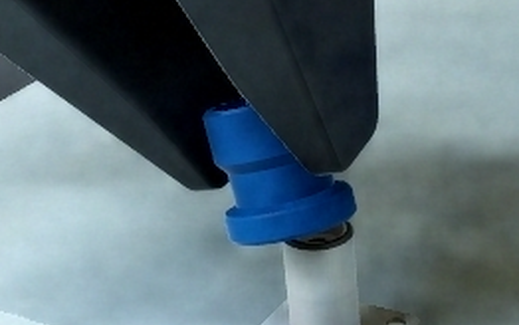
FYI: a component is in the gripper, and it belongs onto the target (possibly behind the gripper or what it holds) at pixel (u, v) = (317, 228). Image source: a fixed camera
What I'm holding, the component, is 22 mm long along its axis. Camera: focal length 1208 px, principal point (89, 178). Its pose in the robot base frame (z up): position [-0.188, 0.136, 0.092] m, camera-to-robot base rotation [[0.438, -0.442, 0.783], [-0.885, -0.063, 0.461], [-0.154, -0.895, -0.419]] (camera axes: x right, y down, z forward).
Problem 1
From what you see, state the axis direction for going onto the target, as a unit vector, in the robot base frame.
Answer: [0.00, 0.00, -1.00]
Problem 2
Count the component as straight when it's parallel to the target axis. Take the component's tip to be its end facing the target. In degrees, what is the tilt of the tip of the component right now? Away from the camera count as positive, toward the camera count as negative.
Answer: -17°
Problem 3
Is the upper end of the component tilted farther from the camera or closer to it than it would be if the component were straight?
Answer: farther
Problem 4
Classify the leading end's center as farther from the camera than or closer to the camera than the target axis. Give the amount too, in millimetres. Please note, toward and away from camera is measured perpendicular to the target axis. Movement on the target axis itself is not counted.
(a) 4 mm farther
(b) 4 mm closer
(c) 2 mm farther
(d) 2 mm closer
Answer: b
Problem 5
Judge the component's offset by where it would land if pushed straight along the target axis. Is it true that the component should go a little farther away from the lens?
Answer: Yes
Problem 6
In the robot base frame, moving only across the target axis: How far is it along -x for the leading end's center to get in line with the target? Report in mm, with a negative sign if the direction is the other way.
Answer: -5
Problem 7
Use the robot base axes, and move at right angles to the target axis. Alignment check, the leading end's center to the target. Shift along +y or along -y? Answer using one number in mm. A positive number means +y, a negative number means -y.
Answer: -1
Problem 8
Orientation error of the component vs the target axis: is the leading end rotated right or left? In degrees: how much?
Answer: Right, 9°
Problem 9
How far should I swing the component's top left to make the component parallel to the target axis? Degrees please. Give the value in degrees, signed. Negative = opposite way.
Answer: -9
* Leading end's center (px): (293, 226)
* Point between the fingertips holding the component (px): (272, 169)
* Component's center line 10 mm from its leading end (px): (271, 142)
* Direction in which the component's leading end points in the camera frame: [0.26, 0.96, 0.11]
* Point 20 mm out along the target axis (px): (303, 69)
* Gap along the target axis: 3 mm
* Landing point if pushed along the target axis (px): (295, 248)
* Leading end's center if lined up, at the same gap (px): (315, 207)
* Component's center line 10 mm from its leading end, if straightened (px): (285, 146)
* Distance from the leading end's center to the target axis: 5 mm
